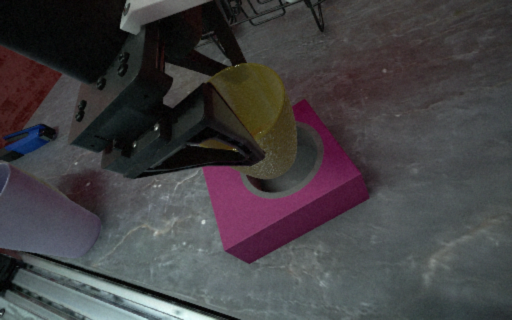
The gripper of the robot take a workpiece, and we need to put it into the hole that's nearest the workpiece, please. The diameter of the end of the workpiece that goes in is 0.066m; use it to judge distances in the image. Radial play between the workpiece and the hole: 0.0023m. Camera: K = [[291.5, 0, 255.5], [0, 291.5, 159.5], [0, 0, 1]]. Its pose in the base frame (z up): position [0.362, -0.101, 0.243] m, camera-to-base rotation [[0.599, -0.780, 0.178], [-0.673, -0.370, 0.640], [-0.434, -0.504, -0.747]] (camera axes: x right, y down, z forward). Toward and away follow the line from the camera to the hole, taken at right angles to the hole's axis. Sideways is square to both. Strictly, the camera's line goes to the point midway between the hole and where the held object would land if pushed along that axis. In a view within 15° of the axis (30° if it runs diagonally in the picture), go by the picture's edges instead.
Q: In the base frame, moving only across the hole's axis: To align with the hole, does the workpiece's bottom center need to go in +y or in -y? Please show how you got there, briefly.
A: Move right ≈ 5.0 mm, along [0.94, -0.35, 0.00]
Move away from the camera ≈ -6.3 mm, along [0.35, 0.94, 0.00]
y: 5.0 × -0.35 + -6.3 × 0.94 = -7.7 mm
Answer: -y
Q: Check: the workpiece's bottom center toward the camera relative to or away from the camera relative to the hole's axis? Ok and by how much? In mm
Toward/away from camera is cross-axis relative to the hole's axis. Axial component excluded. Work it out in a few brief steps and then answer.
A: Bottom at (270, 154), hole at (279, 157)
Gap along the axis ≈ 3.6 mm
Pushed straight in, it lands at (271, 156)
Its miss has a component of 5.3 px away from the camera
Scale that way ≈ 0.84 px/mm
Offset = 5.3 / 0.84 = 6.3 mm
Answer: Away, 6.3 mm
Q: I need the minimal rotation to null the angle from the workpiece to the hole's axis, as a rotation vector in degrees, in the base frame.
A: [-8, 2, 0]
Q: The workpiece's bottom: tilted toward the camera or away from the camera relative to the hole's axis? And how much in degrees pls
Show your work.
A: Bottom at (270, 154)
50 mm back along its center line: (249, 126)
If it were straight, that would be at (244, 121)
The difference has a component of 6.5 px toward the camera
At about 0.86 px/mm, that's 6.5 / 0.86 = 7.6 mm
Its top leans asin(7.6 / 50) = 9° that way, so its bottom points away from the camera
Answer: Away, 9°
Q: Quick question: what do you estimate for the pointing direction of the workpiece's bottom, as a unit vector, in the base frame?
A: [0.04, 0.15, -0.99]
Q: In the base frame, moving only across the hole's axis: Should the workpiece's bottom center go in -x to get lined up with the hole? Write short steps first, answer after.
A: Move right ≈ 5.0 mm, along [0.94, -0.35, 0.00]
Move away from the camera ≈ -6.3 mm, along [0.35, 0.94, 0.00]
x: 5.0 × 0.94 + -6.3 × 0.35 = 2.5 mm
Answer: No
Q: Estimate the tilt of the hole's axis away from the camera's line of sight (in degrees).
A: 39°
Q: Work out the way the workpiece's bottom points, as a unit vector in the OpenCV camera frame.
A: [0.36, 0.41, 0.84]
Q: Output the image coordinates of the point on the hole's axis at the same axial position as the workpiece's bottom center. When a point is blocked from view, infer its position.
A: (277, 155)
